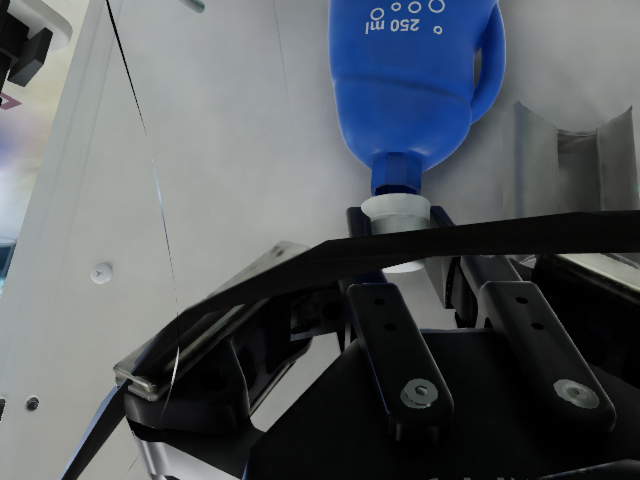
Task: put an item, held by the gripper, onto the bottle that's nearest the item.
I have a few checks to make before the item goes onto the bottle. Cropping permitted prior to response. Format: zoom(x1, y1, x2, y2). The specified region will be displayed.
zoom(310, 120, 470, 280)
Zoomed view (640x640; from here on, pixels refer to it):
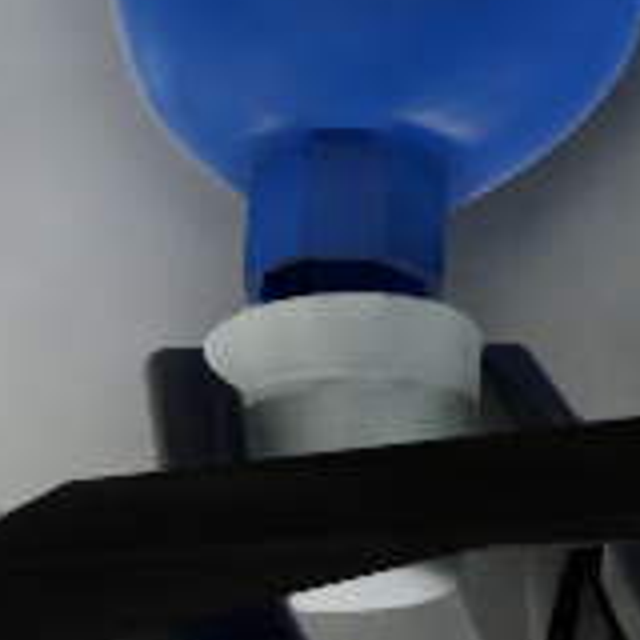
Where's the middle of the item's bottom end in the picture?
(340, 339)
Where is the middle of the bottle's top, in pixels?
(341, 291)
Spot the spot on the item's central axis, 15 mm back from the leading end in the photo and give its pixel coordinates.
(349, 497)
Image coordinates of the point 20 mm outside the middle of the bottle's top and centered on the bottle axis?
(329, 490)
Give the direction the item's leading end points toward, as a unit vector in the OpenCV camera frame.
[-0.01, -0.96, 0.27]
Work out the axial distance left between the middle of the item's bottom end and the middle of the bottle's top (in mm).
7
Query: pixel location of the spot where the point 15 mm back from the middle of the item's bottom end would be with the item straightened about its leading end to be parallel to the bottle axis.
(330, 497)
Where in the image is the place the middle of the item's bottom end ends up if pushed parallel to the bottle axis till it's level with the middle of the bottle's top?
(344, 265)
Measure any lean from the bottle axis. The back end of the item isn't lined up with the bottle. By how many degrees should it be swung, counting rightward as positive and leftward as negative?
-6°
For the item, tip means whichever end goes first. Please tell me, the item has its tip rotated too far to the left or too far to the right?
Too far to the left.
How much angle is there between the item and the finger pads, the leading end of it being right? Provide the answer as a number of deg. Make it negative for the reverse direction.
1
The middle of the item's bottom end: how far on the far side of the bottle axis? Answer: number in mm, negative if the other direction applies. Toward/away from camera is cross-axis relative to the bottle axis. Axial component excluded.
-6
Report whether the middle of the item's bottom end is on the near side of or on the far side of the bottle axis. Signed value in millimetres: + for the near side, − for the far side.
6
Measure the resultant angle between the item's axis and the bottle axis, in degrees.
6
